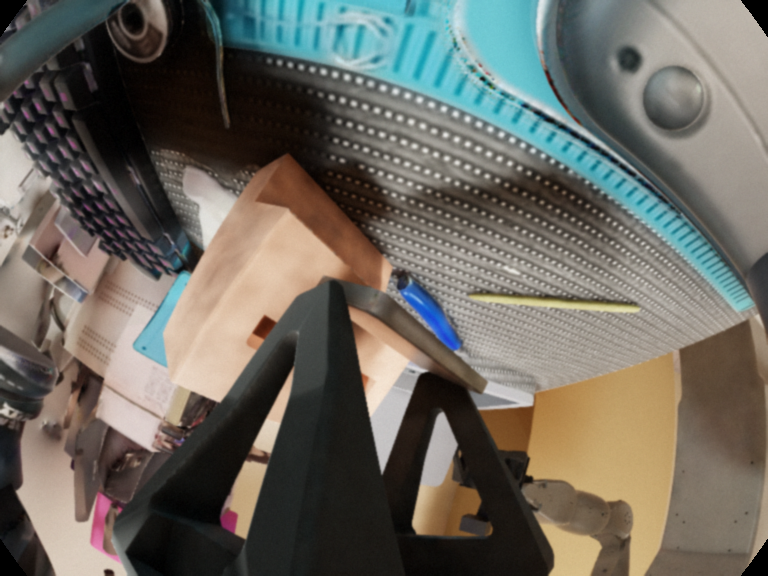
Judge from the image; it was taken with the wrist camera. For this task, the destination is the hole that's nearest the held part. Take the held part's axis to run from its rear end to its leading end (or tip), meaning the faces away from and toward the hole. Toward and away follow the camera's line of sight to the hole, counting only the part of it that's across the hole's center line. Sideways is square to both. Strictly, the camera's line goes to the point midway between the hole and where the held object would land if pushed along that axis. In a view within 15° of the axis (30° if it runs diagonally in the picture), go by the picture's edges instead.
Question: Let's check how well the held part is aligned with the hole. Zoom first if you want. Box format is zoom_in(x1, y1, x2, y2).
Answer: zoom_in(240, 110, 570, 440)
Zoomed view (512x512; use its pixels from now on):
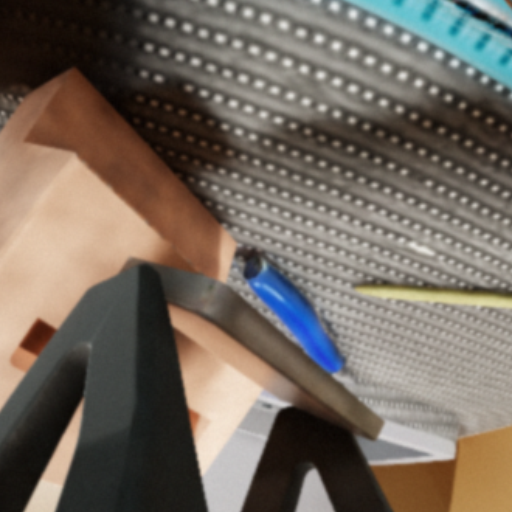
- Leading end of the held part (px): (211, 340)
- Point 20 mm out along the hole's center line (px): (176, 445)
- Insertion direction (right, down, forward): [-0.64, -0.29, 0.71]
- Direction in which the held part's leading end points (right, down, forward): [-0.63, -0.15, 0.76]
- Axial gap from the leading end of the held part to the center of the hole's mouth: 13.6 mm
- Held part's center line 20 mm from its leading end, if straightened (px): (280, 383)
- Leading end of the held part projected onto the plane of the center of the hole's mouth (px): (174, 317)
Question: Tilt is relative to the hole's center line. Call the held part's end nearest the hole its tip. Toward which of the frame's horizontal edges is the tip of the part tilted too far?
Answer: Toward the bottom edge
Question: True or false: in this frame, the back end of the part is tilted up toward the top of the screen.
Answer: True
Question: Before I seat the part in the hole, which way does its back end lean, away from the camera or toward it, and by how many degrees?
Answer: Toward the camera, by 6.7 degrees.
